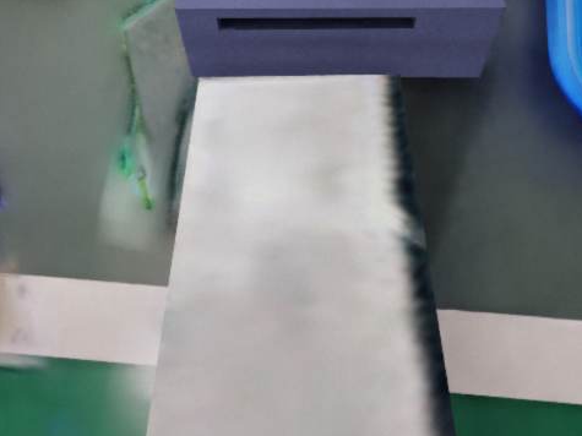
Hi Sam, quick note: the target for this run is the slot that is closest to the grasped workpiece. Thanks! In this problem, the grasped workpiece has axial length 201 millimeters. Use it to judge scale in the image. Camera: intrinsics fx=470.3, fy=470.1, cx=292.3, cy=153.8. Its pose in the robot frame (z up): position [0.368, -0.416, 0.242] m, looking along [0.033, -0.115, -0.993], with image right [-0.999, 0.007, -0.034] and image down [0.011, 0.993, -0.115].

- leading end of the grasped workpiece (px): [299, 80]
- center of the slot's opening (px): [315, 23]
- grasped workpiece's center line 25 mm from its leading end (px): [299, 131]
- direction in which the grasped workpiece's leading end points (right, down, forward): [0.01, -0.84, 0.54]
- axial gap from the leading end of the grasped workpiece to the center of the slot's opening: 20 mm
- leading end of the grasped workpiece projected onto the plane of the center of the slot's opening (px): [300, 48]

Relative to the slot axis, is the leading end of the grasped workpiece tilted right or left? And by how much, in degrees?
left, 1°

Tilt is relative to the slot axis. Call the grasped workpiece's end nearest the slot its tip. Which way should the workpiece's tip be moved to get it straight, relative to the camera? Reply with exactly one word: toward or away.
away

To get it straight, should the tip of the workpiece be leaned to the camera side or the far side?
Lean it 7° to the far side.

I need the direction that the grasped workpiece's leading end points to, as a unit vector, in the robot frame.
[0.00, -0.90, -0.43]

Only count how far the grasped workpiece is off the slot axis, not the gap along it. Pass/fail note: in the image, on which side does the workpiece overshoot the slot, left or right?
Left

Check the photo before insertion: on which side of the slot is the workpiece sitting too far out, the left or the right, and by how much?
The left, 6 mm

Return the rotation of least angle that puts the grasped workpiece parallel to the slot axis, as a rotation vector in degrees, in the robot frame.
[7, 1, -1]

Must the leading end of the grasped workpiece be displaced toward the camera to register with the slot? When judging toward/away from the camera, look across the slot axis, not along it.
yes

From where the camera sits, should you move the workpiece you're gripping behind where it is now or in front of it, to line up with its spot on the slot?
In front
